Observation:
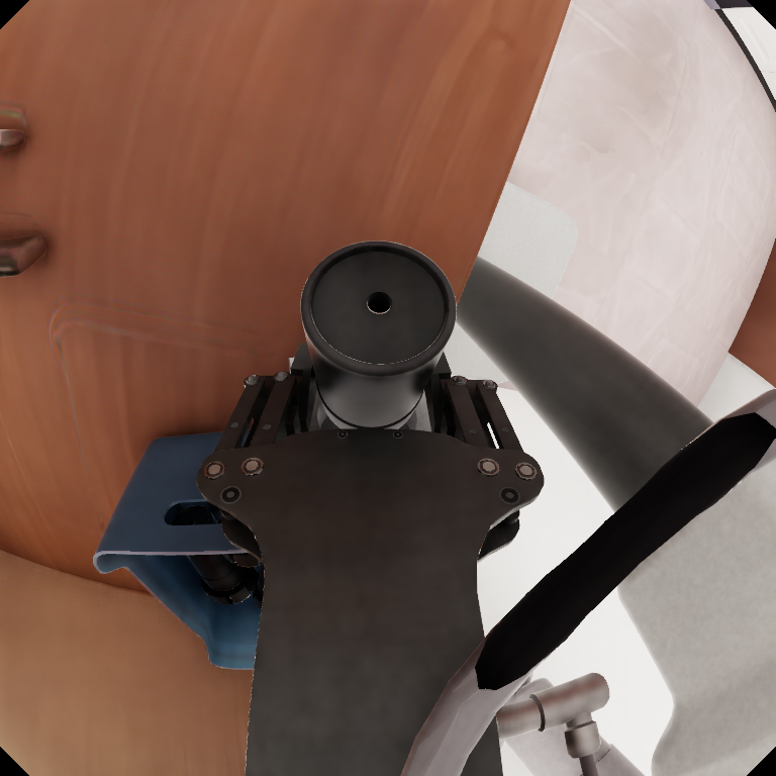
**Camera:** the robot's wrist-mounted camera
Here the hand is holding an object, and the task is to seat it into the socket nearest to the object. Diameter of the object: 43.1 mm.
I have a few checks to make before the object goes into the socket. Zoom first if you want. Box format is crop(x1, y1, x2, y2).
crop(130, 160, 540, 570)
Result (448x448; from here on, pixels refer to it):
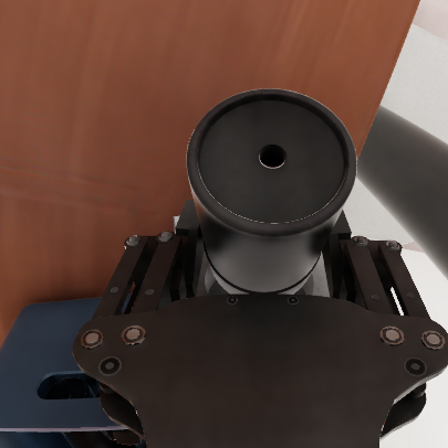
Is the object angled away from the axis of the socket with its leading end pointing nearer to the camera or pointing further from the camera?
Further
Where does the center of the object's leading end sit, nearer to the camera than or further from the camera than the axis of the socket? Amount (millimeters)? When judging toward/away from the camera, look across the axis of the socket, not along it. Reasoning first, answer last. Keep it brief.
Leading end at [261, 251], socket at [259, 278]
Gap along the axis ≈ 9.3 mm
Pushed straight in, it lands at [260, 266]
Its miss has a component of 12.3 px further from the camera
Scale that way ≈ 1.83 px/mm
Offset = 12.3 / 1.83 = 6.7 mm
Answer: Further, 6.7 mm
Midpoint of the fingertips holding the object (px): [263, 220]
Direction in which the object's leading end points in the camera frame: [-0.08, 0.30, 0.95]
